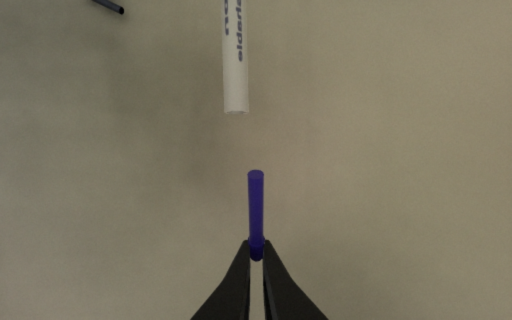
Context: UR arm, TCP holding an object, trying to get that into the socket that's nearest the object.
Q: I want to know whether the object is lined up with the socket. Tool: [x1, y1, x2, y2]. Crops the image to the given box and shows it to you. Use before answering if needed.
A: [170, 80, 370, 280]
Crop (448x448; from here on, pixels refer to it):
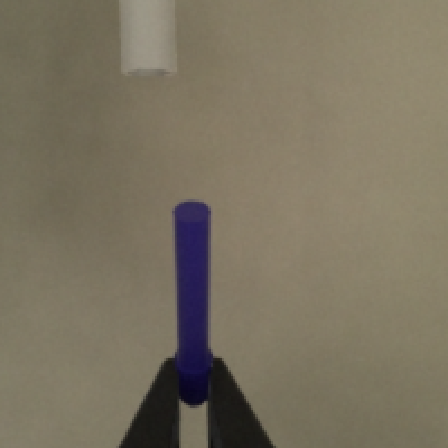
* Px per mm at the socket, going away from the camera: 1.1
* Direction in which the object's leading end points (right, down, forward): [-0.01, -0.85, -0.53]
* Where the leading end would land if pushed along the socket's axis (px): [188, 75]
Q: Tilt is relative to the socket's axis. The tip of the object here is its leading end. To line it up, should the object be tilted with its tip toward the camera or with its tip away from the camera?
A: Tilt it 28° with its tip away from the camera.
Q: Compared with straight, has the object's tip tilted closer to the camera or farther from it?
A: Closer to the camera.
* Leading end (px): [191, 211]
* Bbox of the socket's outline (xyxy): [126, 69, 171, 76]
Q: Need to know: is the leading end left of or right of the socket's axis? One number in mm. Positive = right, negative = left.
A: 6.1
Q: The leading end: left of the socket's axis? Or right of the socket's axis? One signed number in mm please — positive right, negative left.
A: 6.1
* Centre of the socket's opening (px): [149, 73]
